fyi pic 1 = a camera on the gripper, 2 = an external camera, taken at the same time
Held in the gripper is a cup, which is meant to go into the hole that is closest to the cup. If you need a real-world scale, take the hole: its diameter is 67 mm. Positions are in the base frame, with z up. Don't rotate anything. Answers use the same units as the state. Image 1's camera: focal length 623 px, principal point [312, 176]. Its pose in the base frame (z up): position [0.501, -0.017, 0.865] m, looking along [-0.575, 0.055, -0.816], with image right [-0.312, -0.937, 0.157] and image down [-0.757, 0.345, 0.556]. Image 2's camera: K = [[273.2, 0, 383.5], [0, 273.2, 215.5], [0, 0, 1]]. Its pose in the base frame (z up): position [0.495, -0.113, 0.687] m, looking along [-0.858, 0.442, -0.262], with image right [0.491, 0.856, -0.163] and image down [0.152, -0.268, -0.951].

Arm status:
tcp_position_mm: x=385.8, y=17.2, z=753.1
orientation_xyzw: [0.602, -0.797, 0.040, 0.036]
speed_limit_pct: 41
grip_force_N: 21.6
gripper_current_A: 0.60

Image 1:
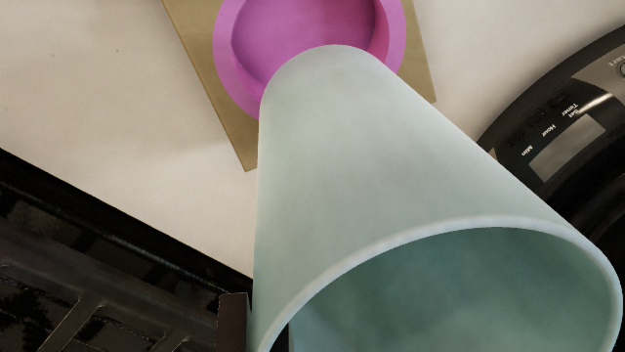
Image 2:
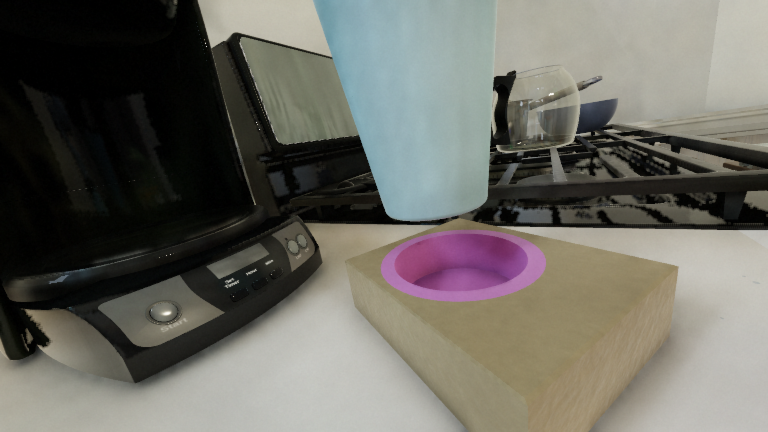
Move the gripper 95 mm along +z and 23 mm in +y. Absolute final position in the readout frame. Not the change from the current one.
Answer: x=385.8, y=40.2, z=848.1
